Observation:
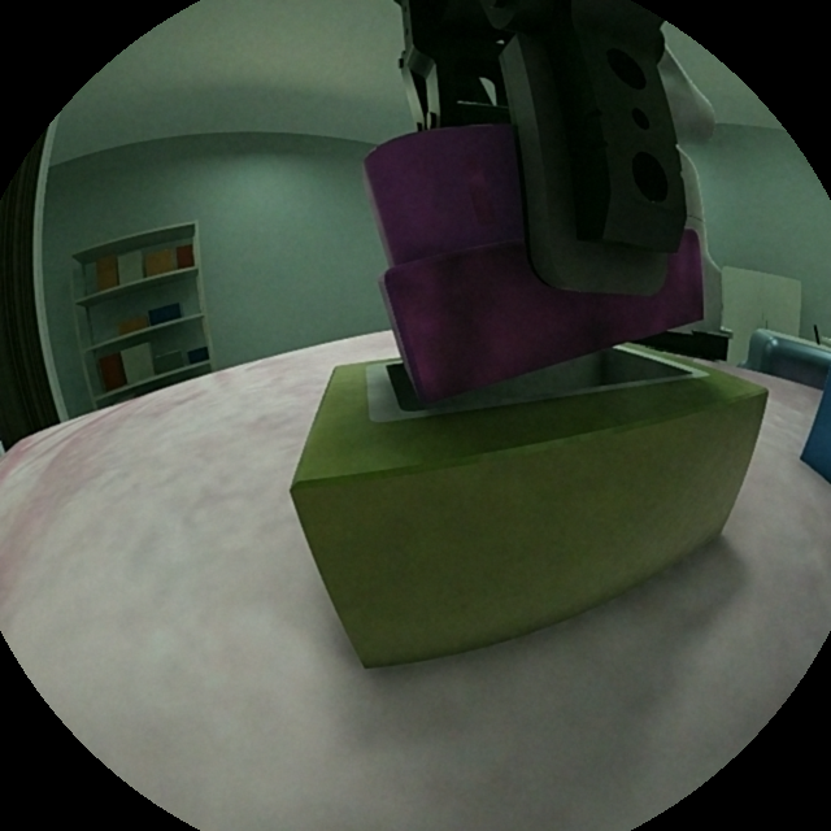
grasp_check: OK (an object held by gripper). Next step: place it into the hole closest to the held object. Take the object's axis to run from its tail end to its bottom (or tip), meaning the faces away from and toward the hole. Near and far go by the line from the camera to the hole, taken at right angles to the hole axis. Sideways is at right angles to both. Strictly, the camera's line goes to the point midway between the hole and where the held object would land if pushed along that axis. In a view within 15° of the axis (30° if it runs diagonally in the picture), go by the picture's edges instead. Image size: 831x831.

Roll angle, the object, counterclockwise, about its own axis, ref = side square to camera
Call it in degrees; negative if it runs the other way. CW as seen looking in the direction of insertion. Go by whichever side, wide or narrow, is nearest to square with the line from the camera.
+30.9
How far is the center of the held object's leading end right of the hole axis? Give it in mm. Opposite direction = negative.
+2.6
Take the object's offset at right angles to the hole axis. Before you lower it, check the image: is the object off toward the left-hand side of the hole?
No
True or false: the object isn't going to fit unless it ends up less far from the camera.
False
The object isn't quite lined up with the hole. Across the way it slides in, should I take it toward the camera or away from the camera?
away
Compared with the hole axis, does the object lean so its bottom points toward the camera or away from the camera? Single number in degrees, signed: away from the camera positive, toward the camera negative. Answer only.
+8.6
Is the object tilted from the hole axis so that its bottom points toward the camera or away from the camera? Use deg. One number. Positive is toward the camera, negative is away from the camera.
-8.6
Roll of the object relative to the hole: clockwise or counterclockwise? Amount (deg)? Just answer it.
clockwise, 1.4°
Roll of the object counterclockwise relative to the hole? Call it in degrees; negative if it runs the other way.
-1.4
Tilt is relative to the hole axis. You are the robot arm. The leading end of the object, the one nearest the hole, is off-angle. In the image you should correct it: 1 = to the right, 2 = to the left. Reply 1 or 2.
2
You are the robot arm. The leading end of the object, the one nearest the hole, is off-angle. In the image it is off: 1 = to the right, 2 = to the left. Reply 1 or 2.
1
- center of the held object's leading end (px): (558, 331)
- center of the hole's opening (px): (545, 364)
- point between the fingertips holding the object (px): (539, 248)
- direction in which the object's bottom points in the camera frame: [0.26, 0.87, 0.43]
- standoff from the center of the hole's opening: 7.7 mm
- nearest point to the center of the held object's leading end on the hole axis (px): (545, 329)
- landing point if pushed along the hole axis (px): (557, 368)
